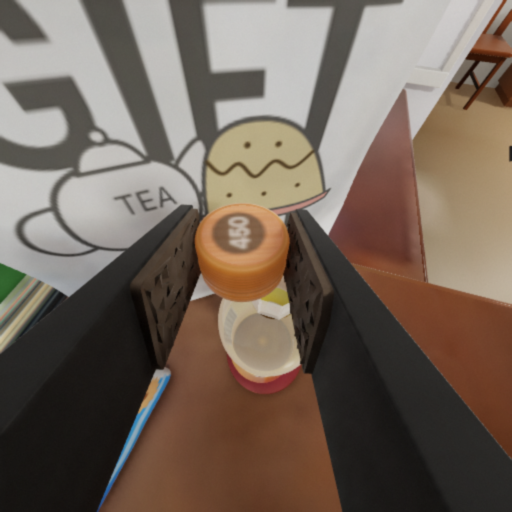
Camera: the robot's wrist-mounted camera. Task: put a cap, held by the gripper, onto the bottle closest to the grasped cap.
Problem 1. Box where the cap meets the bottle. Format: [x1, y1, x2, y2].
[110, 150, 330, 370]
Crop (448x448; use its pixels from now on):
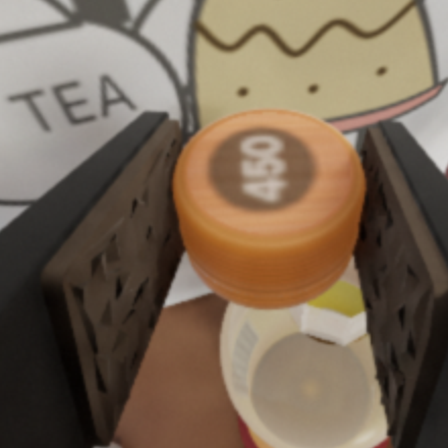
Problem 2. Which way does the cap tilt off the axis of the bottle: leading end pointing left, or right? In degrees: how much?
Left, 0.4°
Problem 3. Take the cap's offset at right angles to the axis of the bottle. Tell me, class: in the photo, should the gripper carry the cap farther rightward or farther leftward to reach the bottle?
It should carry it farther rightward.
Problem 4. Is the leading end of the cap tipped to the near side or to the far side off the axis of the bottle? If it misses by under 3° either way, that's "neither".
Near side
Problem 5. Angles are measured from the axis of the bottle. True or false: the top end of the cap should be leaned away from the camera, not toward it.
False
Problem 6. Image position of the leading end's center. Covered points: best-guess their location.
x=271, y=233
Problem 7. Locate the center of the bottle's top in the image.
x=342, y=263
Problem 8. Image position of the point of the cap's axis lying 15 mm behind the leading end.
x=270, y=182
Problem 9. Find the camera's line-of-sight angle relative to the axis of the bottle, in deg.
25.7°
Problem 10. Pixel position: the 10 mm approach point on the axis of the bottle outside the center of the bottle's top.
x=348, y=241
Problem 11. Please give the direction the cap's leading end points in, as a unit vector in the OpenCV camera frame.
[-0.04, 0.59, 0.80]
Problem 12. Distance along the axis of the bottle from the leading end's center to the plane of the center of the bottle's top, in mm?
11 mm
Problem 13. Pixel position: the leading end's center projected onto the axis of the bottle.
x=348, y=238
